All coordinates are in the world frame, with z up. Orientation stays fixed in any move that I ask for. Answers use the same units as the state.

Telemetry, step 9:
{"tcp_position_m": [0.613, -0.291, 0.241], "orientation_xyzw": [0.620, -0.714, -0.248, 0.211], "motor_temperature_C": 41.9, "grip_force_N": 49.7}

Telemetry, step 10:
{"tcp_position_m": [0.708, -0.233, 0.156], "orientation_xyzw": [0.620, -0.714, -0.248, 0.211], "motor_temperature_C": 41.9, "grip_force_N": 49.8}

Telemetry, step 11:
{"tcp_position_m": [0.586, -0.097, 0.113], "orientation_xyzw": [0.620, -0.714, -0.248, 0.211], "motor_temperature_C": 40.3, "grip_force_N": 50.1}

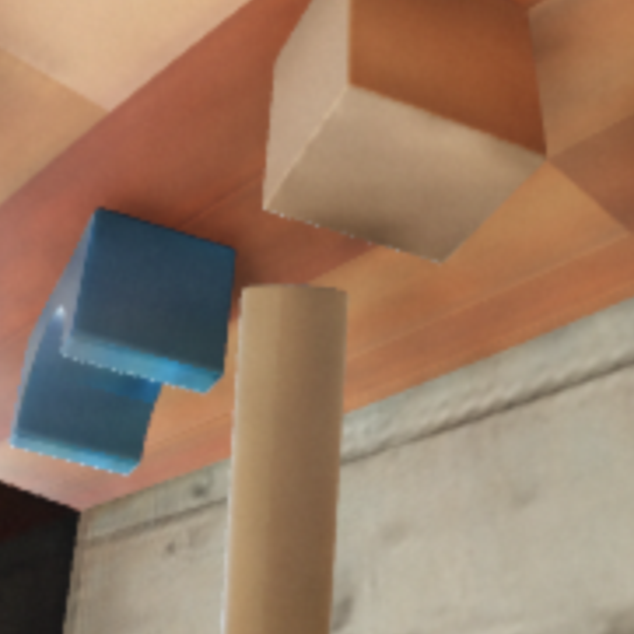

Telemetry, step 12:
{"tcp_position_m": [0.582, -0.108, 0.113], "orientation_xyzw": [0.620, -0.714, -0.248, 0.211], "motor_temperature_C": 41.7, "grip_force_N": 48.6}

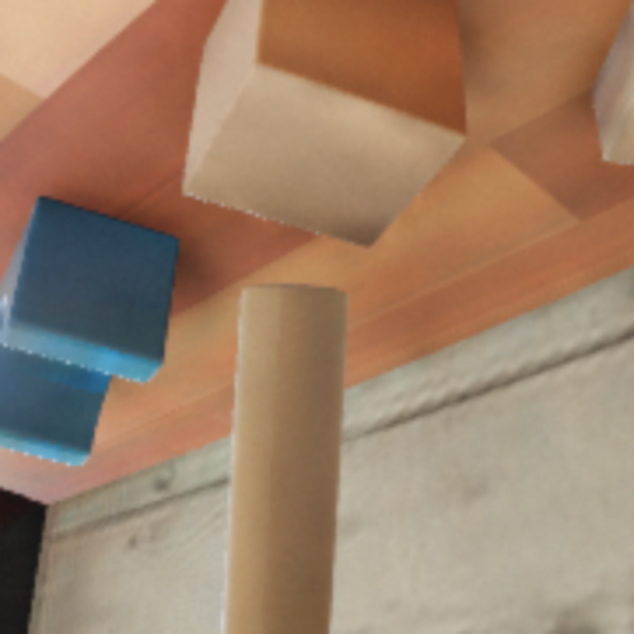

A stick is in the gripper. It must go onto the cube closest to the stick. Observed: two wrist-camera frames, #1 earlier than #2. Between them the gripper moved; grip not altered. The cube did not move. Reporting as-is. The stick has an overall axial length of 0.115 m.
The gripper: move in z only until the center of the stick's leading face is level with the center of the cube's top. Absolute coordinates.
[0.582, -0.108, 0.106]
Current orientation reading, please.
[0.620, -0.714, -0.248, 0.211]
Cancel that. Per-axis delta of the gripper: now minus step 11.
[-0.004, -0.011, 0.000]
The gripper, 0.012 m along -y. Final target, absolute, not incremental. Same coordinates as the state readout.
[0.582, -0.120, 0.113]
